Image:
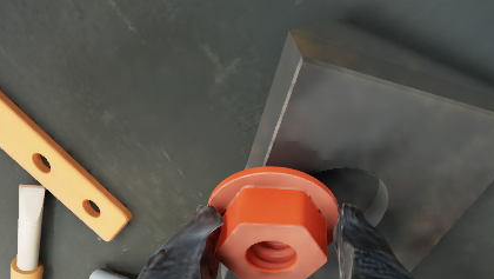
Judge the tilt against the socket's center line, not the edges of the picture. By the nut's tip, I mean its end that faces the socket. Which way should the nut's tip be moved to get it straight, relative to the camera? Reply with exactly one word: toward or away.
toward
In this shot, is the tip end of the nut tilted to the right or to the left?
It's tilted to the right.
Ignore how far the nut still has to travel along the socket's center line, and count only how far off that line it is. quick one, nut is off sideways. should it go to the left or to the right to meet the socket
to the right
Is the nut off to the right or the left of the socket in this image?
The left
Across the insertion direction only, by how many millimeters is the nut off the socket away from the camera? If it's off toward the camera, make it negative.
-17.5 mm
